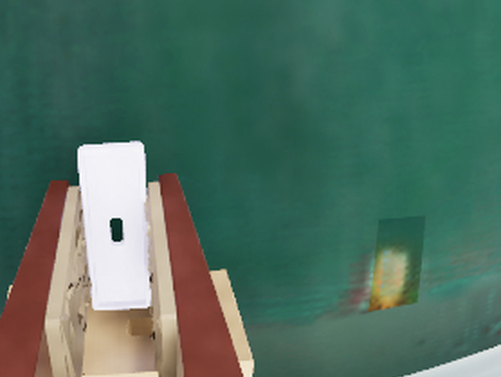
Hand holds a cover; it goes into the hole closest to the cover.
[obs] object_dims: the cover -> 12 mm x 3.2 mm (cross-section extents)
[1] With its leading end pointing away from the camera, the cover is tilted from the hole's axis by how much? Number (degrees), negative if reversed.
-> -5

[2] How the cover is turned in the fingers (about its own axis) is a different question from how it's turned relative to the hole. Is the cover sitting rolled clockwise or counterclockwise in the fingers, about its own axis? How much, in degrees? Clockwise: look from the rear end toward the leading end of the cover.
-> counterclockwise, 1°

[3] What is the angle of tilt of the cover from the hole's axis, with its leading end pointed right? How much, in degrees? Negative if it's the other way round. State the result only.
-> -1
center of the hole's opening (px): [160, 324]
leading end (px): [122, 305]
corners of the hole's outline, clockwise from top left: [126, 319], [192, 313], [195, 330], [127, 336]
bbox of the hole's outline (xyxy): [126, 313, 195, 336]
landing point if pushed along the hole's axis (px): [124, 328]
